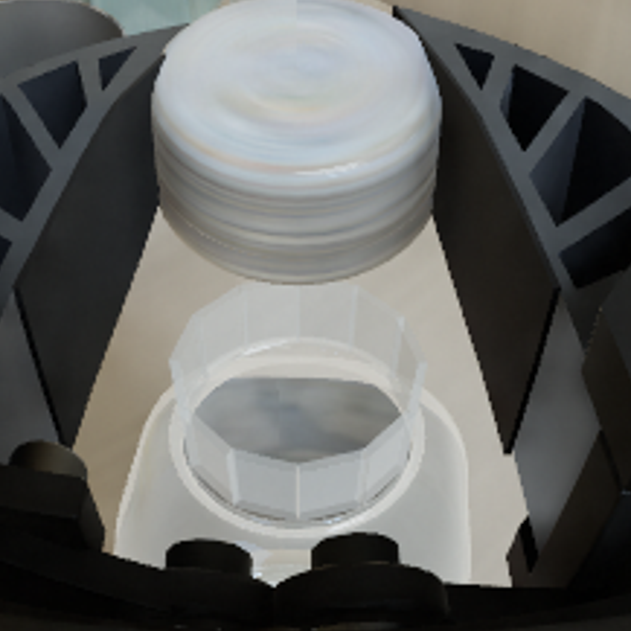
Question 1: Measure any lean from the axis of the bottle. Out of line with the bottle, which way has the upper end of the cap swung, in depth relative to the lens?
Toward the lens
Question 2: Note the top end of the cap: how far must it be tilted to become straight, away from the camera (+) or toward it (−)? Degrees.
5°
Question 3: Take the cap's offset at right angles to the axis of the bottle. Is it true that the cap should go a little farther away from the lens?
No
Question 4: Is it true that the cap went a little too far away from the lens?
Yes
